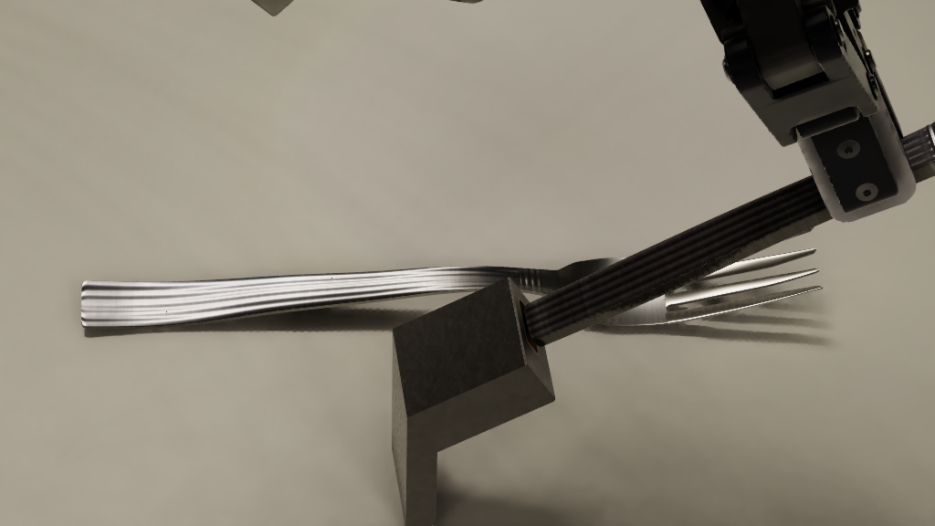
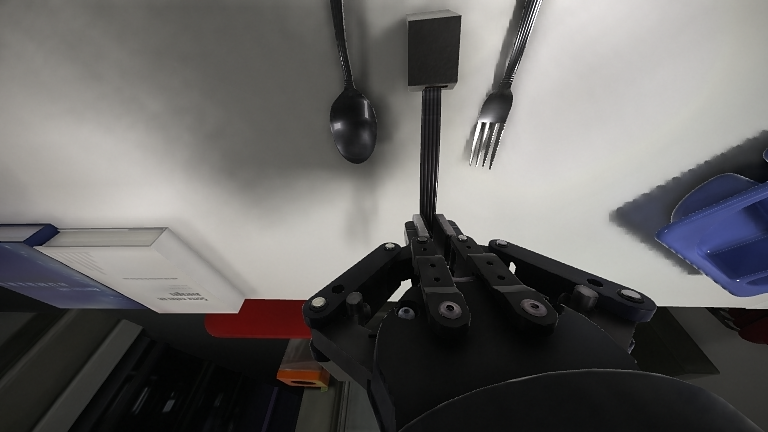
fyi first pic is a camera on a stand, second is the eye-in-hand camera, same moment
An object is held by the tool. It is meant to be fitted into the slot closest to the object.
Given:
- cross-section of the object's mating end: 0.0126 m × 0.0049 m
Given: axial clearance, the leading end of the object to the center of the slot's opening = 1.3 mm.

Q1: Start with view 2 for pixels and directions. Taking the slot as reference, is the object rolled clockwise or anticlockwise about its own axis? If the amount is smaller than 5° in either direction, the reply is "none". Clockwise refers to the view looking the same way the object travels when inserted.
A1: none

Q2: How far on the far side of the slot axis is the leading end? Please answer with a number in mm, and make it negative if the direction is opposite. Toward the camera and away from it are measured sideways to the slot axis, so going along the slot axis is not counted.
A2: -3

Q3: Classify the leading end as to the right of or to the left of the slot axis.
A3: left

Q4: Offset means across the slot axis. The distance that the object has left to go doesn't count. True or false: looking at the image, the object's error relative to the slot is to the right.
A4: False

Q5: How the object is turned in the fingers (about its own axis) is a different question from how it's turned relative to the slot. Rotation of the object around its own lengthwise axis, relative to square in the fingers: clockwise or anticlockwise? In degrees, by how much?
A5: anticlockwise, 11°

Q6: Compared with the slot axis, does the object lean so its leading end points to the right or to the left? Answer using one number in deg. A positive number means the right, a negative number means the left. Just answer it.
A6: 0

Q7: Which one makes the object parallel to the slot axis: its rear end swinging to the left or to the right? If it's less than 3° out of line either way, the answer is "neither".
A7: neither

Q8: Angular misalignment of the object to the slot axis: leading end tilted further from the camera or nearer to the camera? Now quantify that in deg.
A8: 0°
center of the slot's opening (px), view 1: (528, 326)
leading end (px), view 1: (530, 327)
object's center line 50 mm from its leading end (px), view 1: (711, 246)
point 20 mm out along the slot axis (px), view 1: (600, 294)
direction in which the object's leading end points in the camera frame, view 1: [-0.88, 0.40, 0.26]
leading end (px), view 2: (431, 88)
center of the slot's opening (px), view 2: (436, 87)
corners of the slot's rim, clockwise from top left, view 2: (425, 86), (448, 85), (447, 87), (424, 89)
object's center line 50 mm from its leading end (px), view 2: (429, 169)
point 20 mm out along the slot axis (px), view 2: (435, 121)
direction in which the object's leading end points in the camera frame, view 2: [-0.02, -0.96, -0.29]
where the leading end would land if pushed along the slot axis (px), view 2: (431, 86)
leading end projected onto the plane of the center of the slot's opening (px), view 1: (525, 329)
